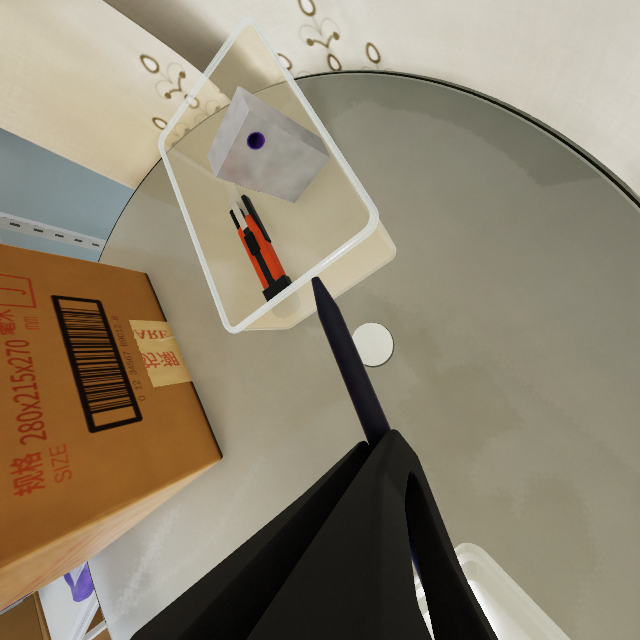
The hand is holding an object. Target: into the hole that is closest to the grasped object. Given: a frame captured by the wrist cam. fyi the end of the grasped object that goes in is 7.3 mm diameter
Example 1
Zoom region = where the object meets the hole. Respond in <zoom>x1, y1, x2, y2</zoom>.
<zoom>140, 80, 440, 380</zoom>
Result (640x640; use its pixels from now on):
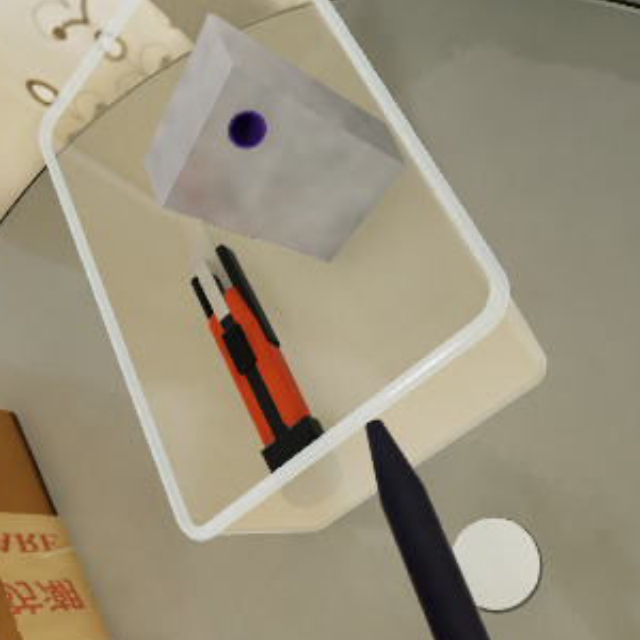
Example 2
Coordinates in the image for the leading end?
(371, 420)
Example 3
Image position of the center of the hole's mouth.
(247, 130)
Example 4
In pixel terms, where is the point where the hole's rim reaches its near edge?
(240, 115)
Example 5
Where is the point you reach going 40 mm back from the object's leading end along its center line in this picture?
(442, 591)
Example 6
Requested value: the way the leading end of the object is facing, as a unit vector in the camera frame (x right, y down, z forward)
[-0.35, -0.88, 0.34]
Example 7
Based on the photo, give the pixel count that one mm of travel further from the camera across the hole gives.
3.6
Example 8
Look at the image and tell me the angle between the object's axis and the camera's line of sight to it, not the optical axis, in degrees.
62°
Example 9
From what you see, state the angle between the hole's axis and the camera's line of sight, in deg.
40°
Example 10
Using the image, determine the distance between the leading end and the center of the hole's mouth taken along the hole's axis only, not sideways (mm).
90 mm
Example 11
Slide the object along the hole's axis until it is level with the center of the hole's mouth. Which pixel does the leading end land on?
(244, 122)
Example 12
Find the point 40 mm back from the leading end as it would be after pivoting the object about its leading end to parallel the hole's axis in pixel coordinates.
(445, 592)
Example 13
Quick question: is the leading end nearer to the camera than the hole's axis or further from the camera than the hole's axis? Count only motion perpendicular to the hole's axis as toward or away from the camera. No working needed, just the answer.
Nearer
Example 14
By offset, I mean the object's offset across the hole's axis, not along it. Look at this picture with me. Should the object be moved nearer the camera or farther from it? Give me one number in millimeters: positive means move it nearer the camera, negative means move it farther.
-2 mm
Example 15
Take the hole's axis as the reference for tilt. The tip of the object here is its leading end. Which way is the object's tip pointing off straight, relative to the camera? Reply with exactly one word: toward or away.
away
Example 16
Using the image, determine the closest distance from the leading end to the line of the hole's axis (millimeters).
2 mm
